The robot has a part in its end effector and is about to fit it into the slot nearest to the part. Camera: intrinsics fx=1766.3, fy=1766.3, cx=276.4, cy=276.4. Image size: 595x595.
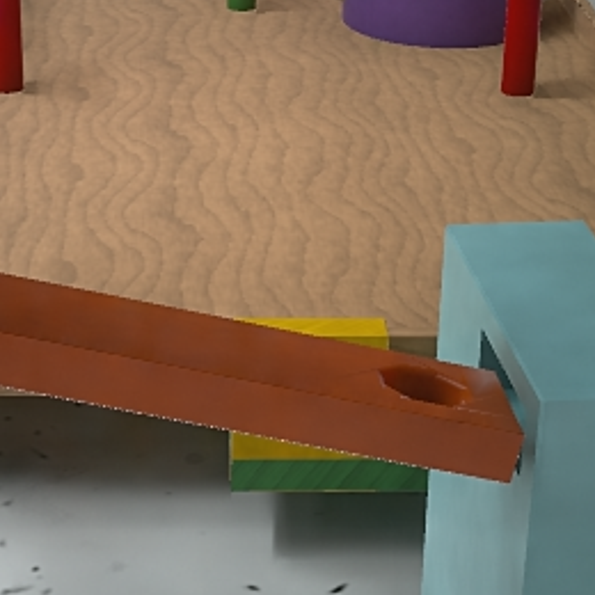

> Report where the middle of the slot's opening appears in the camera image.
(500, 399)
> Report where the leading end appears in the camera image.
(503, 425)
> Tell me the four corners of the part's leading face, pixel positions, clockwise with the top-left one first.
(496, 371), (525, 434), (510, 485), (482, 418)
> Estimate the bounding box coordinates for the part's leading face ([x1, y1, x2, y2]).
[482, 371, 525, 485]
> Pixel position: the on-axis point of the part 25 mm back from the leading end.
(339, 393)
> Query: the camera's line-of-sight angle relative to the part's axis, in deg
75
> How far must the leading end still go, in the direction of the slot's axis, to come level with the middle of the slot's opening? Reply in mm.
1.8 mm
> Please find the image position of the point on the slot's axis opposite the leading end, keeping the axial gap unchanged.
(488, 400)
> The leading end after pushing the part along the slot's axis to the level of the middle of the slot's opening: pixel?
(515, 425)
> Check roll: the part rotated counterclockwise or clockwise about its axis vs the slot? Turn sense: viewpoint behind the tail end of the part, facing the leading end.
counterclockwise
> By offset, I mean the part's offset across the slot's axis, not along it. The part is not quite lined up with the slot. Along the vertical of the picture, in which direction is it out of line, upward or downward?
Downward
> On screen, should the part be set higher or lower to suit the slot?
higher
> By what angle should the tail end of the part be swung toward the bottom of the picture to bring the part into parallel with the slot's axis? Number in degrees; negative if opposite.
+13
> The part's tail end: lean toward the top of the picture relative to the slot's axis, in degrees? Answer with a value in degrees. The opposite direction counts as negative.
+13
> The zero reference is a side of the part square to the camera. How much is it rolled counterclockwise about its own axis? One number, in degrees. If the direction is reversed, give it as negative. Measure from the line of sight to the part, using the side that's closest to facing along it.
-21
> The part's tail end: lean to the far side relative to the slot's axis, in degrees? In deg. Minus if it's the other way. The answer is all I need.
-1
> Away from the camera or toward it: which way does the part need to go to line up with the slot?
away
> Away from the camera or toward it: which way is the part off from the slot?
toward
